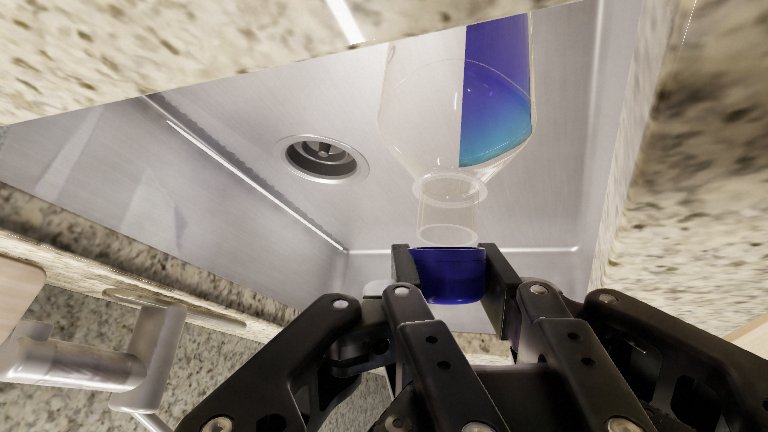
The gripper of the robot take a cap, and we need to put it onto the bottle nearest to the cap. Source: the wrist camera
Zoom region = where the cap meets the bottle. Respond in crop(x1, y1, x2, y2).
crop(370, 170, 520, 320)
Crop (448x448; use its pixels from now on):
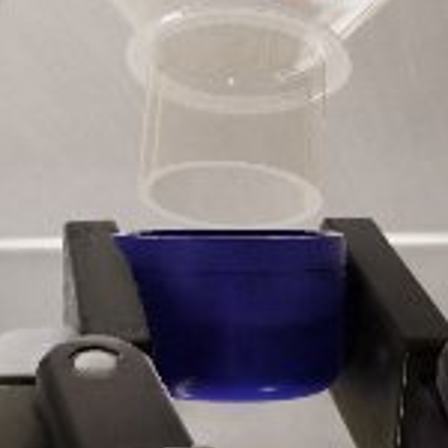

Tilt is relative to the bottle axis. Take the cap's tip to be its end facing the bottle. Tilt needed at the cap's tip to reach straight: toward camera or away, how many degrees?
Away, 22.5°

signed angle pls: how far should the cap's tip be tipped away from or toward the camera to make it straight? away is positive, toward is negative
+22.5°

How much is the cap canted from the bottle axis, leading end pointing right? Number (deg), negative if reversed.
-4.3

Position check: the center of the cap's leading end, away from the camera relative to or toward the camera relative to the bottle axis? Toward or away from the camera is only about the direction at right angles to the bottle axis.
toward

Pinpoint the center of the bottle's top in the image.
(228, 197)

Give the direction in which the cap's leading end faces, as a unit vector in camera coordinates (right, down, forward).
[-0.01, -1.00, 0.04]

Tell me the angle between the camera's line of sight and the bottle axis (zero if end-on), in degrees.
68.1 degrees

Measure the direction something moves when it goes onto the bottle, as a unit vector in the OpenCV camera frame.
[0.12, -0.91, 0.40]

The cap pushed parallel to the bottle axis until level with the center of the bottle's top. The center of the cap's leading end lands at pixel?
(229, 177)
